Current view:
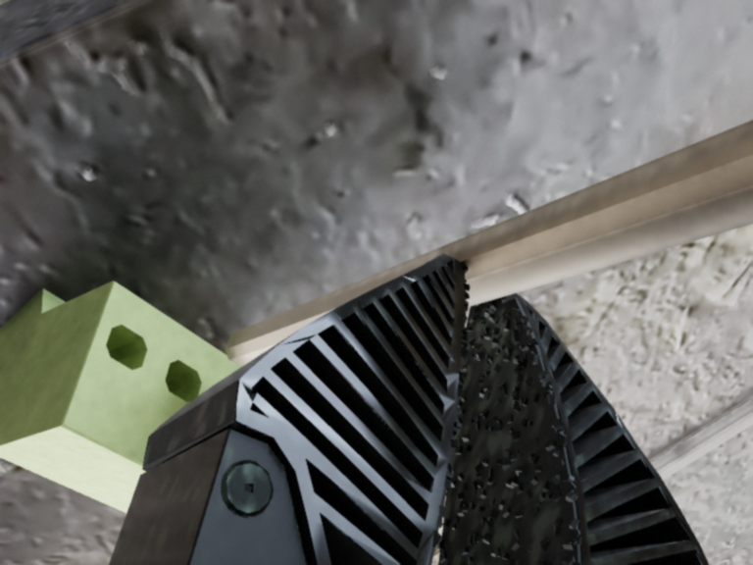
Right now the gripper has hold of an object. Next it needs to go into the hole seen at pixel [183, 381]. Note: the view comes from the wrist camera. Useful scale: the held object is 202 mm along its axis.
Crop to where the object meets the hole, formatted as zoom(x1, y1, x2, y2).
zoom(130, 220, 380, 470)
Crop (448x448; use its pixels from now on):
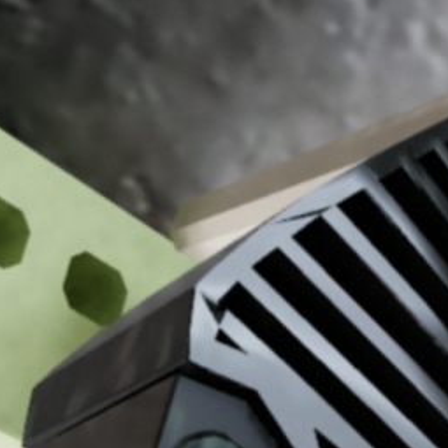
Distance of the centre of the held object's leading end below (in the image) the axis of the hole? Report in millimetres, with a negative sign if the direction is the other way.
-2.7
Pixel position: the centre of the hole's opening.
[95, 289]
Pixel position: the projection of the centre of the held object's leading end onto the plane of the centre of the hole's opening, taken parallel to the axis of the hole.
[119, 262]
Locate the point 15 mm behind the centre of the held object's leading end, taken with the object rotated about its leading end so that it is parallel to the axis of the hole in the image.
[283, 206]
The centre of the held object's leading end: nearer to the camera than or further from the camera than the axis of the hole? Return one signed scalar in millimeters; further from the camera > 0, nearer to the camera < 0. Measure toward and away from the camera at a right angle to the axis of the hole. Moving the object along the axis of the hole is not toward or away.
6.2
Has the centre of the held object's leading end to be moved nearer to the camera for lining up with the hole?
yes
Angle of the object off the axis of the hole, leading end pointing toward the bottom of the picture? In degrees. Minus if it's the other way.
0
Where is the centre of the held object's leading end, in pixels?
[206, 233]
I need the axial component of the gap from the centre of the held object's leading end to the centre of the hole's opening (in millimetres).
18.5
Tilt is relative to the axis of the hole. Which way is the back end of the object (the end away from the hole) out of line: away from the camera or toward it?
Toward it
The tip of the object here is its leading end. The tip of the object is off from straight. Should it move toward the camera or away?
toward
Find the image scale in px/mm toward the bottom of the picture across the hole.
6.8
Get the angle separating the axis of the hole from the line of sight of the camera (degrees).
43
